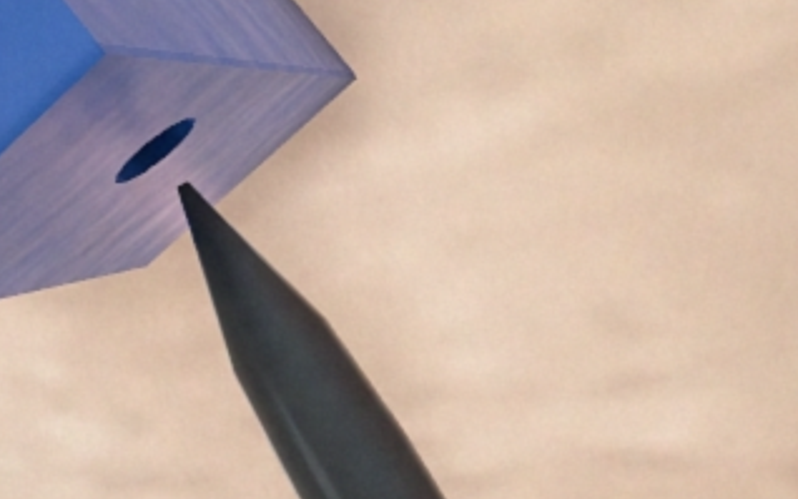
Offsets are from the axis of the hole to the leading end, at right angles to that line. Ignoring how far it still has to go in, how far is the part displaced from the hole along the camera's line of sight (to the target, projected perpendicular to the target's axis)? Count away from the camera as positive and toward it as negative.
+2 mm
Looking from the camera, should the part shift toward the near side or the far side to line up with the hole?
Near side
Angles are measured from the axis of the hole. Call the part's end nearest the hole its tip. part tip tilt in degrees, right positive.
7
